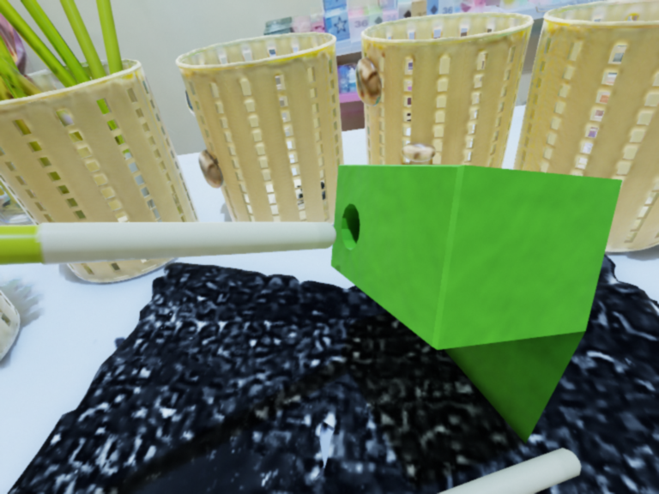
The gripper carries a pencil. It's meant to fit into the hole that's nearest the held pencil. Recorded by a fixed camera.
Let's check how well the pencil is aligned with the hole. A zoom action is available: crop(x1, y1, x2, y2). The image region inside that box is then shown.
crop(210, 190, 380, 360)
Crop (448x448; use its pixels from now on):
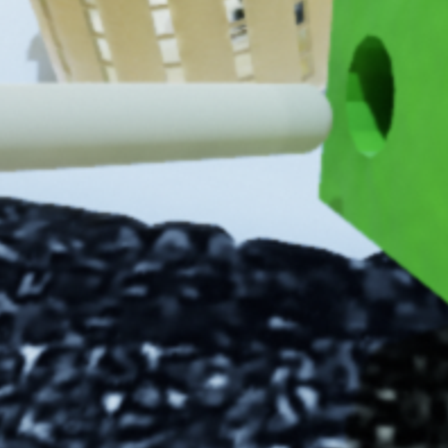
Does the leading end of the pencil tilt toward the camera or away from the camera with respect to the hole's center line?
away
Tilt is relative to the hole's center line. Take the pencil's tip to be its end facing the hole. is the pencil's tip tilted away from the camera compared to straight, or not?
yes
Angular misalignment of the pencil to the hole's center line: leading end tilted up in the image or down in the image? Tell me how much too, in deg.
up, 2 deg
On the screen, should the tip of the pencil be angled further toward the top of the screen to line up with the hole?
No
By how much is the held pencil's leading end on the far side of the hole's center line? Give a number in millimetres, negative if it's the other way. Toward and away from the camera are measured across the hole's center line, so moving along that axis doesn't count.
+2.9
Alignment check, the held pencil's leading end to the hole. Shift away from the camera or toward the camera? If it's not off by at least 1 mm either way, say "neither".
toward
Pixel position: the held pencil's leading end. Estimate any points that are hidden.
(319, 118)
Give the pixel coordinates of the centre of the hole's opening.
(368, 96)
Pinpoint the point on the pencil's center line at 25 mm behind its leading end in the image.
(91, 124)
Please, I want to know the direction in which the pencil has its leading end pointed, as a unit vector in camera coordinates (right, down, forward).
[0.84, -0.04, 0.54]
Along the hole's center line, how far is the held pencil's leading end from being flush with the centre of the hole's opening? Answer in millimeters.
4.4 mm
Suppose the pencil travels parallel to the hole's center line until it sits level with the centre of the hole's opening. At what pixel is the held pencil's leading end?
(357, 118)
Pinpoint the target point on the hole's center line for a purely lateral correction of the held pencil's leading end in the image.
(329, 95)
